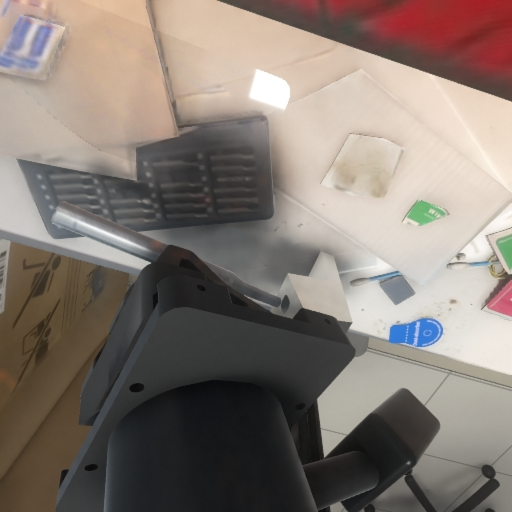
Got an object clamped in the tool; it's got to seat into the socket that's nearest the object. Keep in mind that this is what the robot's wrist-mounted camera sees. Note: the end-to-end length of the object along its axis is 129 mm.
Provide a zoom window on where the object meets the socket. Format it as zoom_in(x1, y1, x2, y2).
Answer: zoom_in(210, 250, 310, 350)
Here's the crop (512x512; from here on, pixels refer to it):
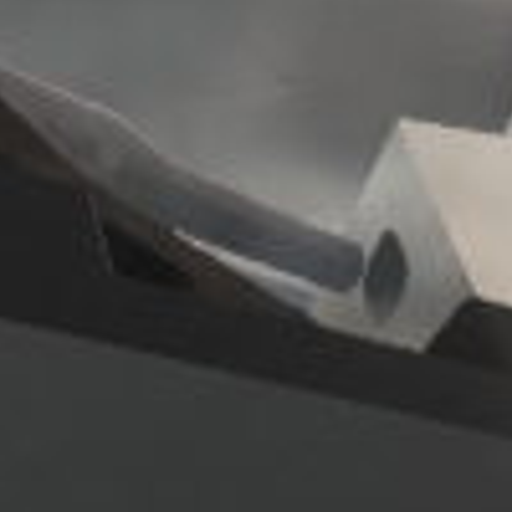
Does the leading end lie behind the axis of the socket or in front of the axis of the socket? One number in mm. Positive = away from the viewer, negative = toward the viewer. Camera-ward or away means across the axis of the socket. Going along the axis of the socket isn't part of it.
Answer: -1.6
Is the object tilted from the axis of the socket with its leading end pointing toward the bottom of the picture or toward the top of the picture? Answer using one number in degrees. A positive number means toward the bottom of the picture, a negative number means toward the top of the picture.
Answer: 13
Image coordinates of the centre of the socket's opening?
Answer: (385, 277)
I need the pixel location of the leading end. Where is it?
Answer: (356, 272)
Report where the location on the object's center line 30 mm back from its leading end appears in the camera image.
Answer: (126, 177)
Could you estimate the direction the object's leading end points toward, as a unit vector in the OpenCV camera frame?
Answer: [0.87, 0.39, 0.31]
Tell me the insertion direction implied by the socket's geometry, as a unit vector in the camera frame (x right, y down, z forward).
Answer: [0.92, 0.17, 0.35]
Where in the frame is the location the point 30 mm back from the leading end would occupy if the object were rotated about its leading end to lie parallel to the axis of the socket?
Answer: (112, 236)
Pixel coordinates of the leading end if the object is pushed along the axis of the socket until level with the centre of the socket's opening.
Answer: (391, 277)
